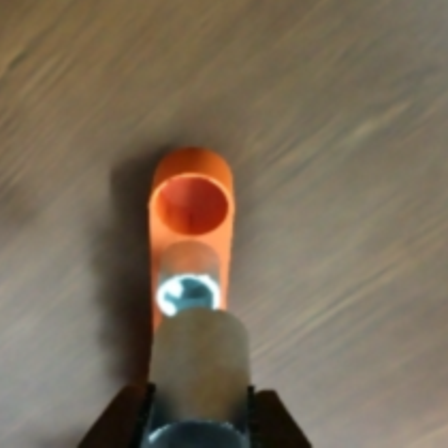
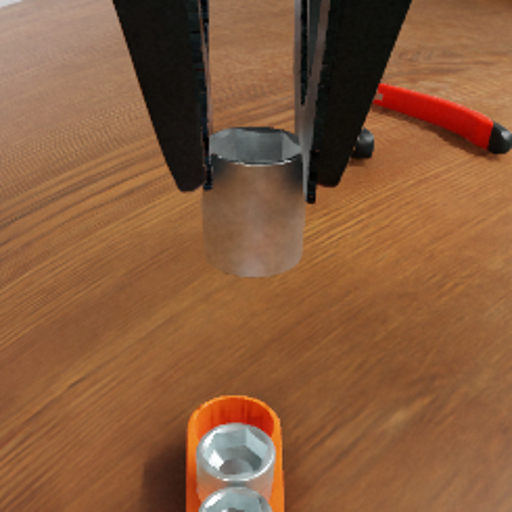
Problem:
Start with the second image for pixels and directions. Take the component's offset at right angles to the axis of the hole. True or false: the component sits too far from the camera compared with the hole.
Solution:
True
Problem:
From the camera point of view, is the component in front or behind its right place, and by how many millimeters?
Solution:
Behind, 2.5 mm
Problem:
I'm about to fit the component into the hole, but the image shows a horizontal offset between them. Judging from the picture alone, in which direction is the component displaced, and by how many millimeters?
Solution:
Right, 3.0 mm.
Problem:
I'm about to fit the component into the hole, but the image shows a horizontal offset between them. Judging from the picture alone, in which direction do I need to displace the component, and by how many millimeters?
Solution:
Left, 3.0 mm.
